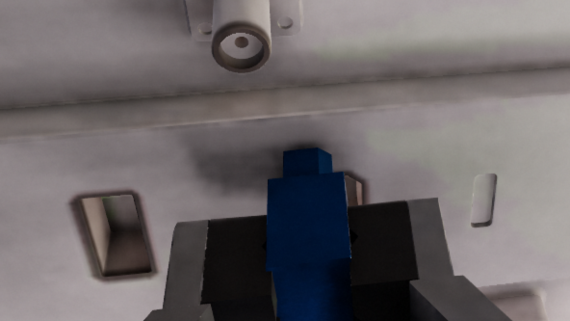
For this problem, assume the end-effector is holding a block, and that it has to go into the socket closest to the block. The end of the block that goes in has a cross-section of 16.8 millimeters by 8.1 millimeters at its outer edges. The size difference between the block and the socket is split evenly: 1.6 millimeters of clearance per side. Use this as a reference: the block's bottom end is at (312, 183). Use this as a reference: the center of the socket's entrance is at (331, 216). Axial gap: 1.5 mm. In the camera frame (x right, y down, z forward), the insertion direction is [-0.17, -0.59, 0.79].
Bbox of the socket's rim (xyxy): [296, 176, 363, 254]
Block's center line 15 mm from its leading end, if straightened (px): (316, 251)
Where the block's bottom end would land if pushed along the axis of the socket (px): (311, 176)
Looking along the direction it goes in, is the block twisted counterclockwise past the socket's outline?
Yes.
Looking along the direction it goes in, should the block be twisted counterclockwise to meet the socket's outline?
No.
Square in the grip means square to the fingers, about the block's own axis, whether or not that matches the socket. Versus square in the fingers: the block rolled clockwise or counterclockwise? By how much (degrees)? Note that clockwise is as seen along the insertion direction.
1.9 degrees counterclockwise
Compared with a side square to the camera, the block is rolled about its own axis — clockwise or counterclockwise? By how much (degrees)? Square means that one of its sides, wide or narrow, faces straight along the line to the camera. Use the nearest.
4.7 degrees counterclockwise
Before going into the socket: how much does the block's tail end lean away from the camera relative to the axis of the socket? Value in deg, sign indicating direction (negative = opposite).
0.1
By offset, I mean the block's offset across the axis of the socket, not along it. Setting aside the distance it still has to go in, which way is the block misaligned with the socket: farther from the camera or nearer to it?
Nearer
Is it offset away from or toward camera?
Toward
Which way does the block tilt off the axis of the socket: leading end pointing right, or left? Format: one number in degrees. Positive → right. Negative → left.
0.9
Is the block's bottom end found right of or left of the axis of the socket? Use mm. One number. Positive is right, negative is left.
-3
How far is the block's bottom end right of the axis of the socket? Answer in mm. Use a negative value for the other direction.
-3
